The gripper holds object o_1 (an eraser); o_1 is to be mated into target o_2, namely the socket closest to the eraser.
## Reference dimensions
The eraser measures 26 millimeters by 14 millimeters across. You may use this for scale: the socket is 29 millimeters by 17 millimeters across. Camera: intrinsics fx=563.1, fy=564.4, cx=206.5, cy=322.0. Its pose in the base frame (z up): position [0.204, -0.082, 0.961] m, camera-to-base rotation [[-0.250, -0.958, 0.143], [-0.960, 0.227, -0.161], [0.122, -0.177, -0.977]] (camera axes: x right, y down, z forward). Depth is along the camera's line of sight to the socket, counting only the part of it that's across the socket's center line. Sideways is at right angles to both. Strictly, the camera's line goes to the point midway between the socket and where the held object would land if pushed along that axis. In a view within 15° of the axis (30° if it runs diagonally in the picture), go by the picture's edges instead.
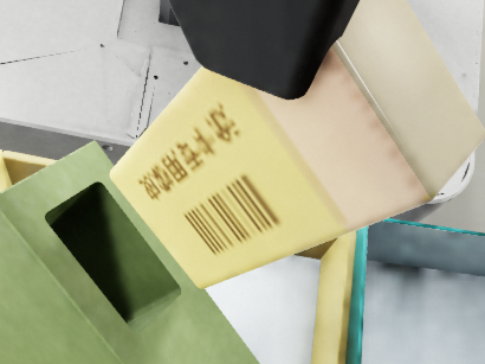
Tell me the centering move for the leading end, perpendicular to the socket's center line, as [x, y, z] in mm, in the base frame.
[-1.3, 2.0, 1.3]
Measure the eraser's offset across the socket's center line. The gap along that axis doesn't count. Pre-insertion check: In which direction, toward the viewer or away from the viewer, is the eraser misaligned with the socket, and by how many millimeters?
Away from the viewer, 2.7 mm
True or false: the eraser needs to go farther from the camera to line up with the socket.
False
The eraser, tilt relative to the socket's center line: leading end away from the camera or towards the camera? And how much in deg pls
15 degrees away
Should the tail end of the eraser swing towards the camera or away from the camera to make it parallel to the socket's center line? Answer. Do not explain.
away
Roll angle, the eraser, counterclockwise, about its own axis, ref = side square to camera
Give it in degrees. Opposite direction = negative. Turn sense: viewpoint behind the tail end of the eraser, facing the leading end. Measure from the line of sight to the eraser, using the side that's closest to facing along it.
5
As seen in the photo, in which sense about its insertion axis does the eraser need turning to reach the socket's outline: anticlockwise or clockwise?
clockwise
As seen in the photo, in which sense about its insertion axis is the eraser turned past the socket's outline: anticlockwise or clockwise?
anticlockwise
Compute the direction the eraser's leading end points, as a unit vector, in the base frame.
[0.12, 0.33, -0.93]
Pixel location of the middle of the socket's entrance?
(118, 256)
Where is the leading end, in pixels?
(179, 213)
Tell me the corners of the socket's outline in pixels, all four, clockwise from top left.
(41, 215), (99, 179), (183, 291), (137, 337)
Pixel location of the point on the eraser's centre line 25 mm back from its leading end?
(253, 161)
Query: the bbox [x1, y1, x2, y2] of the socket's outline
[41, 179, 183, 337]
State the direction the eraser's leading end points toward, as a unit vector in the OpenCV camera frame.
[-0.47, 0.12, 0.88]
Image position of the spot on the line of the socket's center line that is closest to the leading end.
(170, 219)
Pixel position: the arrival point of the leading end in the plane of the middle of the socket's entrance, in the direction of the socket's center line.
(126, 250)
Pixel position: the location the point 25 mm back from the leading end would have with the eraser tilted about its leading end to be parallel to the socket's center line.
(279, 143)
